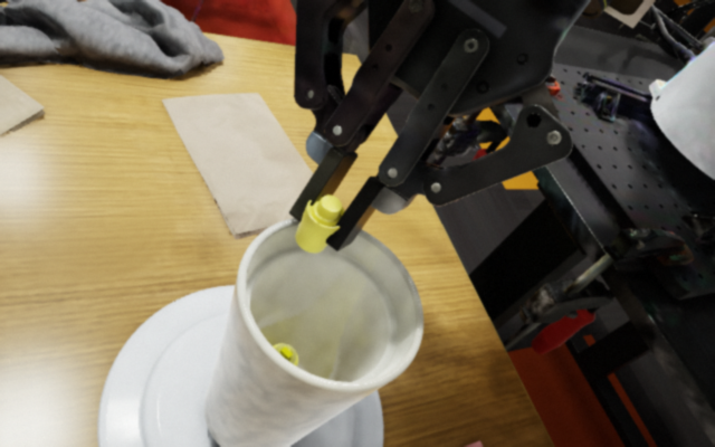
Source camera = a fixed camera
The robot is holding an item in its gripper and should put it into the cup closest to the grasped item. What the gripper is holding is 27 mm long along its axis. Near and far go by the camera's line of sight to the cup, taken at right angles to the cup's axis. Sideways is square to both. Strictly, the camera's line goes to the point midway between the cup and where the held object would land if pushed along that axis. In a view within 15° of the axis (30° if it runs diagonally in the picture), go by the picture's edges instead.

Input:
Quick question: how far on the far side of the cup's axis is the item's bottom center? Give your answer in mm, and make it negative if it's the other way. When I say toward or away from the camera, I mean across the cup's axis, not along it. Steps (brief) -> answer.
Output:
Bottom at [310, 239], cup at [336, 294]
Gap along the axis ≈ 6.0 mm
Pushed straight in, it lands at [306, 247]
Its miss has a component of 23.9 px away from the camera
Scale that way ≈ 1.68 px/mm
Offset = 23.9 / 1.68 = 14.2 mm
Answer: 14.2

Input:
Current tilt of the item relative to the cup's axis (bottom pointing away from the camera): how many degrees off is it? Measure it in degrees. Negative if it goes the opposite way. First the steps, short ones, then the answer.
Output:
If it were straight, the item would be seen about 42° from end-on
It's seen about 41° from end-on
Its tail end leans 42 - 41 = 1° towards the camera, so its bottom points away from the camera
Answer: 1
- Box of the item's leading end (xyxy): [294, 226, 326, 253]
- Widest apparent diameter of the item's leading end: 33 px
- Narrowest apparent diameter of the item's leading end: 25 px
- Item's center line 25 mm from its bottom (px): [330, 206]
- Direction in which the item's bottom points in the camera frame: [-0.39, 0.59, 0.70]
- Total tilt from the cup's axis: 0 degrees
